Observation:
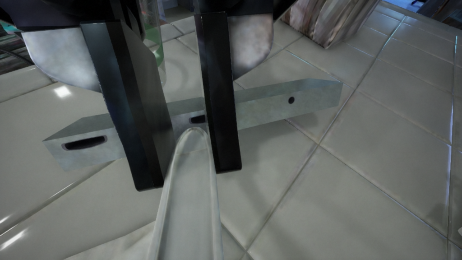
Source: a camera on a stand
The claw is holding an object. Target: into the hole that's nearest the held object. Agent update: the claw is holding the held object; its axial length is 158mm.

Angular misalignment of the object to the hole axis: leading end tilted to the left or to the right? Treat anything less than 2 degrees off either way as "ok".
Right
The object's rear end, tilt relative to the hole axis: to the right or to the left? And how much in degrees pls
5 degrees left
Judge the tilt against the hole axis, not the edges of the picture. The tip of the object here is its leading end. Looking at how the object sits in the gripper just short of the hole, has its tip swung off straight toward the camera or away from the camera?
Its tip has swung 5° away from the camera.
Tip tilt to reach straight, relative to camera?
5° toward the camera.
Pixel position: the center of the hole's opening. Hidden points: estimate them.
[205, 118]
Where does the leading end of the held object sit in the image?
[193, 128]
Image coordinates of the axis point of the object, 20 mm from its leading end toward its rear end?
[191, 148]
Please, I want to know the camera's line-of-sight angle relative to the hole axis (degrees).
21
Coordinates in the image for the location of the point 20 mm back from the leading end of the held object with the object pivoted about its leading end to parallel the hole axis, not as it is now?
[198, 150]
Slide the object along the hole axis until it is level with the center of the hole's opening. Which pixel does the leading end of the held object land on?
[191, 122]
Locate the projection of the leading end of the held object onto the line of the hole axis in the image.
[208, 124]
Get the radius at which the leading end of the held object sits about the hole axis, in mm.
7
